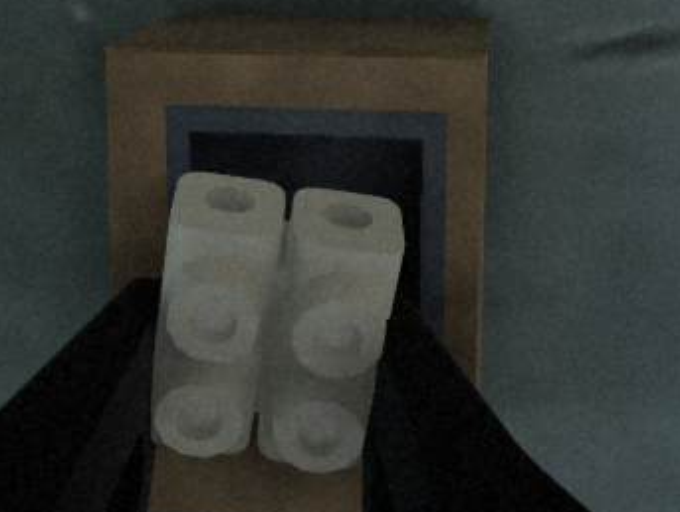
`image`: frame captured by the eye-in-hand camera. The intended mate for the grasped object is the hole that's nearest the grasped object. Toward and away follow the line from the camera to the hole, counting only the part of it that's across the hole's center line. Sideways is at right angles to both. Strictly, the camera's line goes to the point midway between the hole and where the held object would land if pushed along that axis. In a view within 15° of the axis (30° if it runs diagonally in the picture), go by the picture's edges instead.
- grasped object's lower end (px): [273, 289]
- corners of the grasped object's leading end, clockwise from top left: [182, 169], [397, 199], [356, 400], [158, 373]
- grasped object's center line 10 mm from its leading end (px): [269, 350]
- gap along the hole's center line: 8.8 mm
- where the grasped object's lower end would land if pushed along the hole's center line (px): [288, 260]
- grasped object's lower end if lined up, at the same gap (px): [289, 290]

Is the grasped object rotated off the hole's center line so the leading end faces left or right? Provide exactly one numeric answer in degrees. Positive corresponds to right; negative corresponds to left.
-13

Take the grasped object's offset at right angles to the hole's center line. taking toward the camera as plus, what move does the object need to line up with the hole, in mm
+0.8 mm

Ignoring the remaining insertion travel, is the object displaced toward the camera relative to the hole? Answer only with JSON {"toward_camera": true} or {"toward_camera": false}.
{"toward_camera": false}

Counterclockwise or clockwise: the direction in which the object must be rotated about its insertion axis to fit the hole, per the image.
counterclockwise

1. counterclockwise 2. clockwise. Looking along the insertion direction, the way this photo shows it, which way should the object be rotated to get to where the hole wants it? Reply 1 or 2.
1

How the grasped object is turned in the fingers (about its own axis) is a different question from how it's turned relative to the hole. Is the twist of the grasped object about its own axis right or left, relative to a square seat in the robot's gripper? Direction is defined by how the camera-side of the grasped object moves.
right

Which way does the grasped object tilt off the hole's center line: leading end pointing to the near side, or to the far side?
near side

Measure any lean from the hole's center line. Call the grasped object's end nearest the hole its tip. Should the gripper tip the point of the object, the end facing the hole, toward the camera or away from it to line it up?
Away from it
